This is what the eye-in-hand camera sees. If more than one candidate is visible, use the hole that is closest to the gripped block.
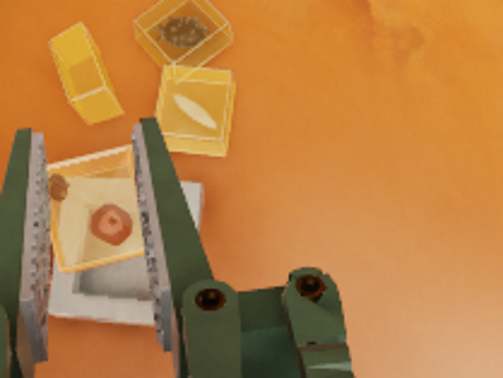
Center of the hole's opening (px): (120,251)
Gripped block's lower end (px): (98,217)
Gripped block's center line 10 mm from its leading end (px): (96,210)
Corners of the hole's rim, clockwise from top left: (83,203), (168,208), (159,301), (71,293)
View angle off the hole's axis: 14°
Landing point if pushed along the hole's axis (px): (119,241)
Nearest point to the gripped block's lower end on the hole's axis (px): (99,229)
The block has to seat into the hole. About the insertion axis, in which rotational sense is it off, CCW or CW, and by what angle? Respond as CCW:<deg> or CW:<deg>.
CCW:20
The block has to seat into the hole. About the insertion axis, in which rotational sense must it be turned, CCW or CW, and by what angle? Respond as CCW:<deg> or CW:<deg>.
CW:20
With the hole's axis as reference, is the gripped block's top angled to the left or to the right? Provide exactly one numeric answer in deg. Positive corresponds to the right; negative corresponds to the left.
9
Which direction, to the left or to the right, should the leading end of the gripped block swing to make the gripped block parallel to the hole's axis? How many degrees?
9° right
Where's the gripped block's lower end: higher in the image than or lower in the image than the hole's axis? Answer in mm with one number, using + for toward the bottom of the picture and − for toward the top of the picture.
-3.7
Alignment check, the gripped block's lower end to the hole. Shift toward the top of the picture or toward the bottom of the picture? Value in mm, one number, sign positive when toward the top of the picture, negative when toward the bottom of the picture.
-3.7
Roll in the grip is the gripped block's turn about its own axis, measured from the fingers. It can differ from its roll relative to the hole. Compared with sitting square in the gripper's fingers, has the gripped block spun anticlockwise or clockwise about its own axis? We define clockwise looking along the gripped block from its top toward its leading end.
Anticlockwise
